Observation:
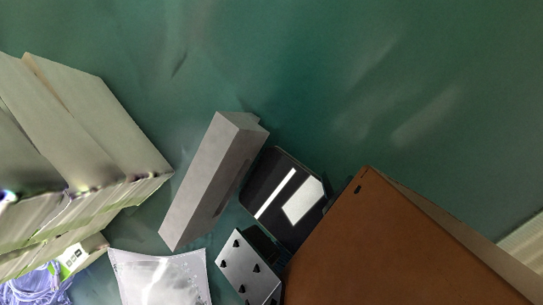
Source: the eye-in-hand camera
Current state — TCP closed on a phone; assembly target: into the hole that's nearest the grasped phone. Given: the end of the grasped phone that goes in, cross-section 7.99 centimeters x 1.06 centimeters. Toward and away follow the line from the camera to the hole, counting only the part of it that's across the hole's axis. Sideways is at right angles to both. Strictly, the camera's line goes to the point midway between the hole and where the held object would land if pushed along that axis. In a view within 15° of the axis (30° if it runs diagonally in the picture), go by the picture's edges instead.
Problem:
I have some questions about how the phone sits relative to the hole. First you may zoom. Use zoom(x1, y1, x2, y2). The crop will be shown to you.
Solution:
zoom(140, 60, 330, 250)
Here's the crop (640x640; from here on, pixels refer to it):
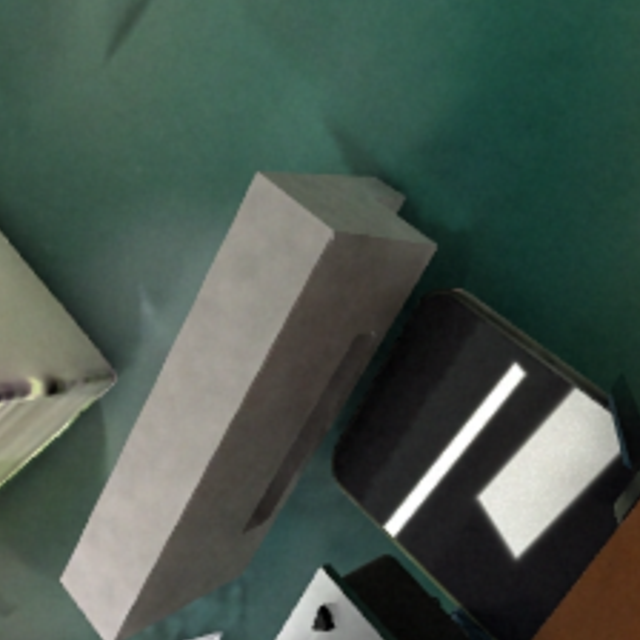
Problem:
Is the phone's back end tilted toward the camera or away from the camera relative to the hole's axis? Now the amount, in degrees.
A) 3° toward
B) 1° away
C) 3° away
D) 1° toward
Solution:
A
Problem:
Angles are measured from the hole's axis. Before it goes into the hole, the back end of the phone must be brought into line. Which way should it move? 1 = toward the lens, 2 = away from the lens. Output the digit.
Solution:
2
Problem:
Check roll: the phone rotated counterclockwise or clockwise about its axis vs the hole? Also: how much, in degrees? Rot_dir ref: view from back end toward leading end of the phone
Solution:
Clockwise, 1°
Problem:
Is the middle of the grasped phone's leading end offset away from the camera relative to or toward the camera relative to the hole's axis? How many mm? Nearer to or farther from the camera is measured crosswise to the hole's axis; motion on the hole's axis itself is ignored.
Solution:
Can't tell exactly from this view: probably between 3.0 mm toward and 7.0 mm away. I'd look again from closer, or from another side.
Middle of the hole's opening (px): (307,436)
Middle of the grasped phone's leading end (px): (381,375)
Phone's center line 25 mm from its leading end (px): (436,422)
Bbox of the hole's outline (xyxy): [240, 331, 379, 534]
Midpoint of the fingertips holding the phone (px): (562,526)
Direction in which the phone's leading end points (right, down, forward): [-0.73, -0.56, 0.40]
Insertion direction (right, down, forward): [-0.74, -0.58, 0.35]
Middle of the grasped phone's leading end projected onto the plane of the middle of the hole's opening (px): (375,370)
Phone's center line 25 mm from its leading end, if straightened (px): (436,423)
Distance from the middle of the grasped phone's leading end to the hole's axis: 30.6 mm
